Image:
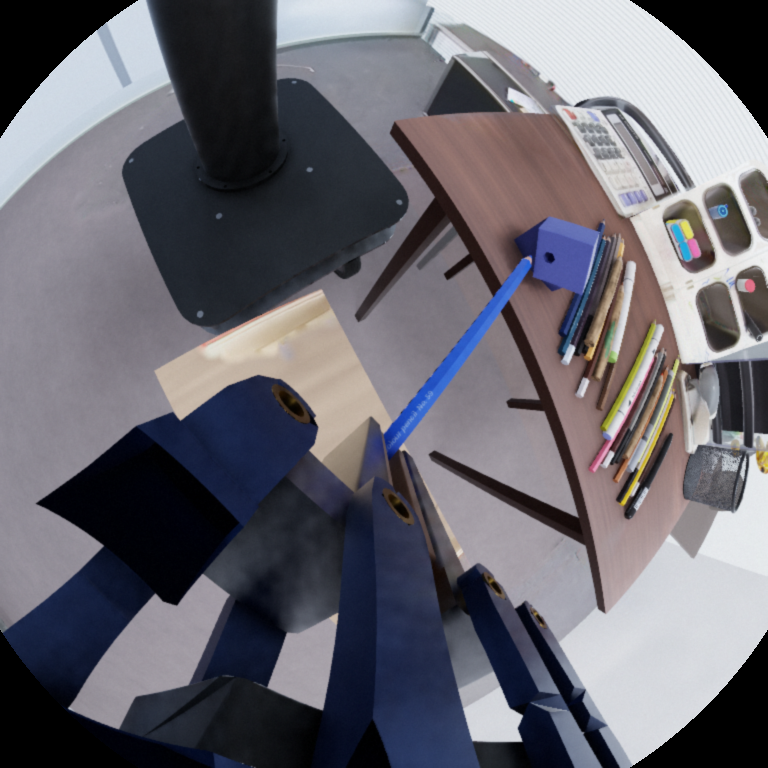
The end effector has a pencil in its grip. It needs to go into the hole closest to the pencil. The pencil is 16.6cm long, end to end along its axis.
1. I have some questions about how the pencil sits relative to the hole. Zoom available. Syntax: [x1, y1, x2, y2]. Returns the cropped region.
[490, 190, 590, 290]
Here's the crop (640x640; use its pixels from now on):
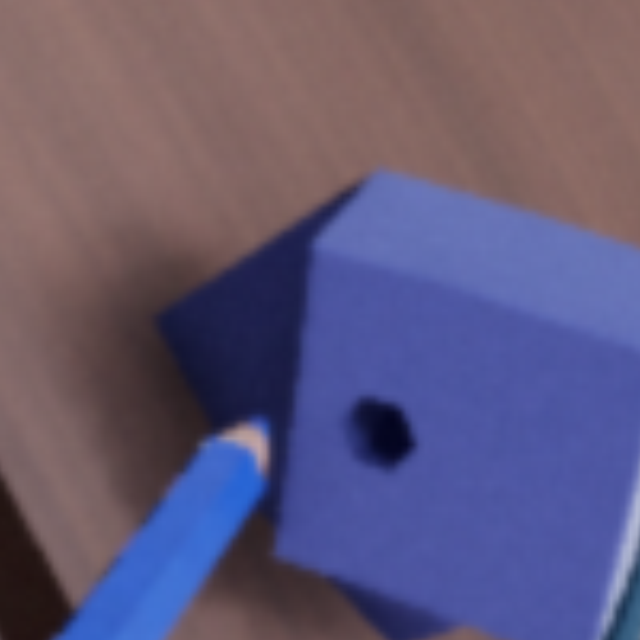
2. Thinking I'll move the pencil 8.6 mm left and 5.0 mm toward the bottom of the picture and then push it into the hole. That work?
Not yet. That move goes the wrong way. Swing the pencil's rear end 2° left, pivoting on its leading end. Shift the pencil 8.6 mm right and 5.0 mm toward the bottom of the picture. Then guide it straight in.
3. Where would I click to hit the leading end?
[262, 424]
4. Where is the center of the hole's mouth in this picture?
[377, 434]
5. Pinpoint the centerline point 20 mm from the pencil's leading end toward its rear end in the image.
[201, 510]
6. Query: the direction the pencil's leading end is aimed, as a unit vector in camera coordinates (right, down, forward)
[0.60, -0.66, 0.45]
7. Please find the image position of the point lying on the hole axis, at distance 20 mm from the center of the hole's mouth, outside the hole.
[321, 515]
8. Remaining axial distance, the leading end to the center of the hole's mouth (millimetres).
18.3 mm
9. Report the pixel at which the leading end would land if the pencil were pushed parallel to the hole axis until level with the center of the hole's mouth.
[317, 355]
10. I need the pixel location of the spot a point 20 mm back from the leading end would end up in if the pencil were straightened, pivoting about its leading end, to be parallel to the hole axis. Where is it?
[190, 512]
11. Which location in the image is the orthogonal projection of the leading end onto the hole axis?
[326, 508]
